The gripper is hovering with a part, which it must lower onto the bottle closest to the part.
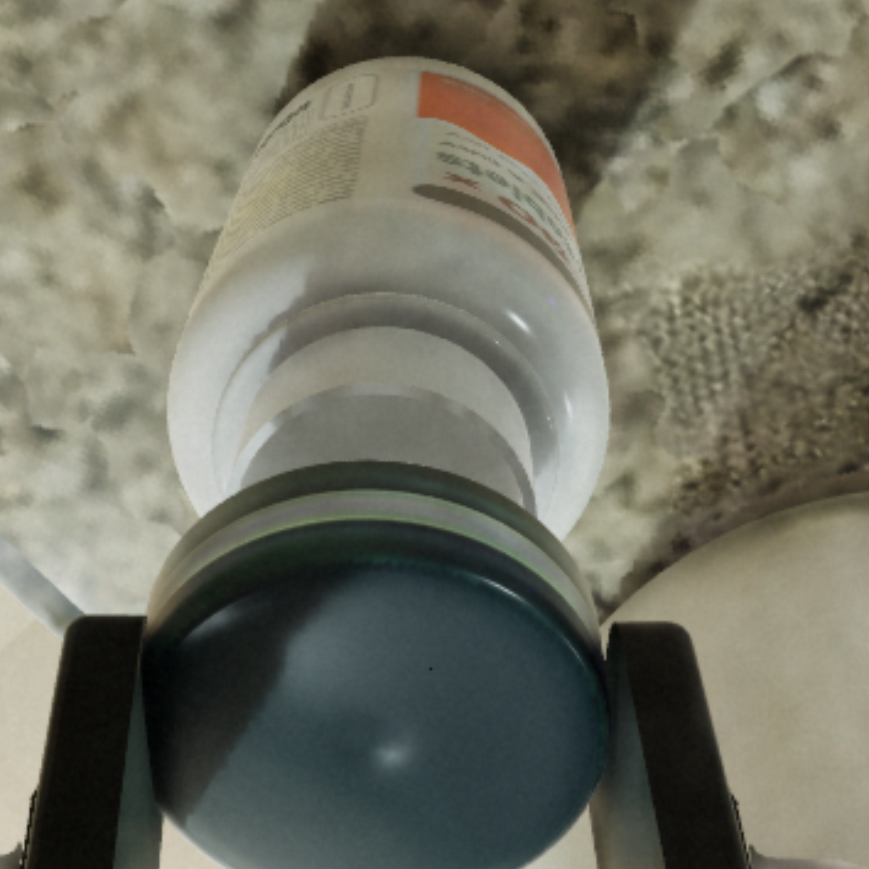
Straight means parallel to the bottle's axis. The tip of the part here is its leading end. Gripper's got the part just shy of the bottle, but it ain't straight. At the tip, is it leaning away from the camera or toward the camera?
Toward
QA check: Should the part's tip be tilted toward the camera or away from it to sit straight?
The tip should be tilted 4° away from the camera.
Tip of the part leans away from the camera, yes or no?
No
